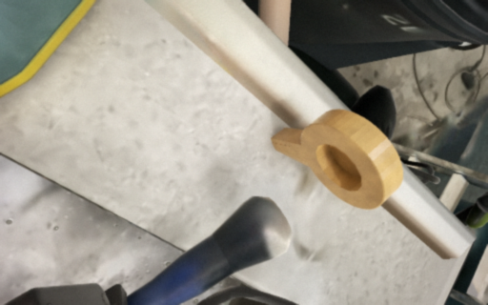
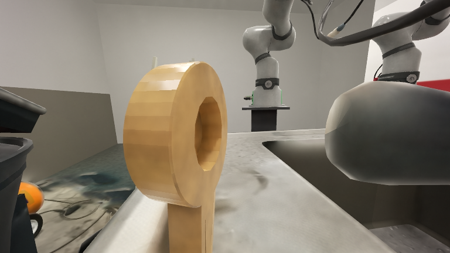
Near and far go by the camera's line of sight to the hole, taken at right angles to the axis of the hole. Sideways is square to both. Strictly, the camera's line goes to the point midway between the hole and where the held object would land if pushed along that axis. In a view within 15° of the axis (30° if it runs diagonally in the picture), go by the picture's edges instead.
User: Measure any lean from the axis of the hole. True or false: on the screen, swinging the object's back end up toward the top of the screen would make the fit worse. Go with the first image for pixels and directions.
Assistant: True
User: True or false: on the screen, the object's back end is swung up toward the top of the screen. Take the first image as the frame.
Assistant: True
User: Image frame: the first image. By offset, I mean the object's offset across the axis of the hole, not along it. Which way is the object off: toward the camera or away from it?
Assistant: Toward the camera, 5.9 mm.
